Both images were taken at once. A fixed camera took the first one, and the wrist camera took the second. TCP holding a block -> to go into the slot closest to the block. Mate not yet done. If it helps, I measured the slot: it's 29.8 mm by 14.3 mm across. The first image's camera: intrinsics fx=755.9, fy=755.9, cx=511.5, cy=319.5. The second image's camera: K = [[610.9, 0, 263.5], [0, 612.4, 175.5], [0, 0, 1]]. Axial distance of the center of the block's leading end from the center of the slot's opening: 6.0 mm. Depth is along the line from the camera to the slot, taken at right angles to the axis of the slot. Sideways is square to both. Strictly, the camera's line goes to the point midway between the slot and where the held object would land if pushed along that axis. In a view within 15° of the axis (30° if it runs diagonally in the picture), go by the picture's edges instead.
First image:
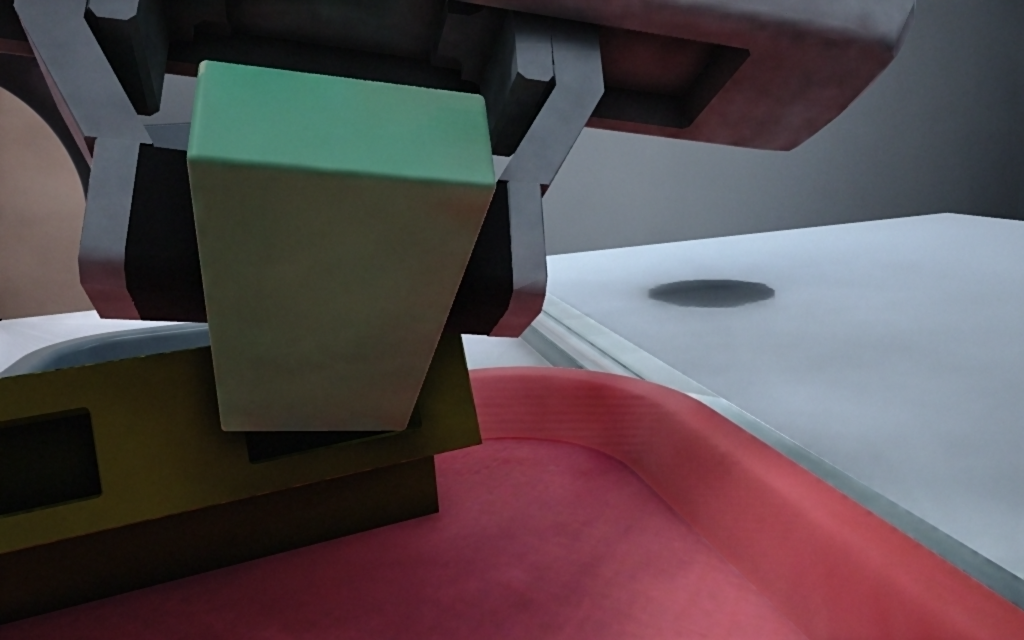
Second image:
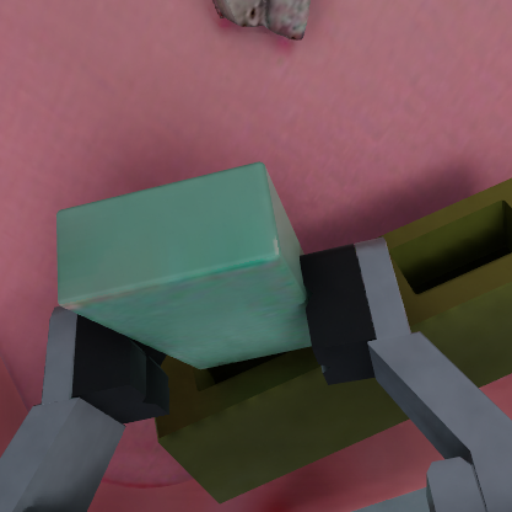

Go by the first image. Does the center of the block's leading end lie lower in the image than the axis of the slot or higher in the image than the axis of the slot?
higher
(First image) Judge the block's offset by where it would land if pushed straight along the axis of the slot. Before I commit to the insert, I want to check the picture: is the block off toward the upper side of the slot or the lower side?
It's off toward the upper side in the picture.
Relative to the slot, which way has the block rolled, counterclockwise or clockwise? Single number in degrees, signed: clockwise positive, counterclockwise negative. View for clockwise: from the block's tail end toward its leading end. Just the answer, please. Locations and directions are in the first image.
12.3
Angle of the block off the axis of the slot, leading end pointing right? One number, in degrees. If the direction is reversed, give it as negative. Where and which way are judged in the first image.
3.5
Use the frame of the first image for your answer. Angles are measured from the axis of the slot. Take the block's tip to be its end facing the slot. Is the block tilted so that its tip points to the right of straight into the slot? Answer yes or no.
yes
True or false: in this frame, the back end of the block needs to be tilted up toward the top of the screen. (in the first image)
False
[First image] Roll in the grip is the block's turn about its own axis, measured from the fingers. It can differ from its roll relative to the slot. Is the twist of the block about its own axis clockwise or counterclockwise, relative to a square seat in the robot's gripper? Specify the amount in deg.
counterclockwise, 0.8°
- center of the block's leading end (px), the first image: x=317, y=395
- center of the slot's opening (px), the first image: x=332, y=405
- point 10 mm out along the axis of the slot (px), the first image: x=340, y=402
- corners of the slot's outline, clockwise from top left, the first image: x=235, y=380, x=408, y=350, x=422, y=428, x=250, y=465
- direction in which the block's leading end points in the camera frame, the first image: [-0.26, 0.51, 0.82]
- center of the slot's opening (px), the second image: x=252, y=338
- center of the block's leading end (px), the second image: x=258, y=325
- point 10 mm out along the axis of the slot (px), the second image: x=237, y=313
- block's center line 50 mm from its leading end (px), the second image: x=189, y=258
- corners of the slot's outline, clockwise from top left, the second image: x=186, y=339, x=302, y=288, x=323, y=336, x=197, y=392
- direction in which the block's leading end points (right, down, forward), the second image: [0.19, 0.41, 0.89]
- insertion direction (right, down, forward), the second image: [0.30, 0.70, 0.65]
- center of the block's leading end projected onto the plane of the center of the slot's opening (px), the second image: x=266, y=340
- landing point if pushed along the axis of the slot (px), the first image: x=313, y=396
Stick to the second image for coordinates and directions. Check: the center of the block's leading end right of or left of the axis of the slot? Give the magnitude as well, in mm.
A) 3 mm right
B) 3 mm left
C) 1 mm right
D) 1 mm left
A
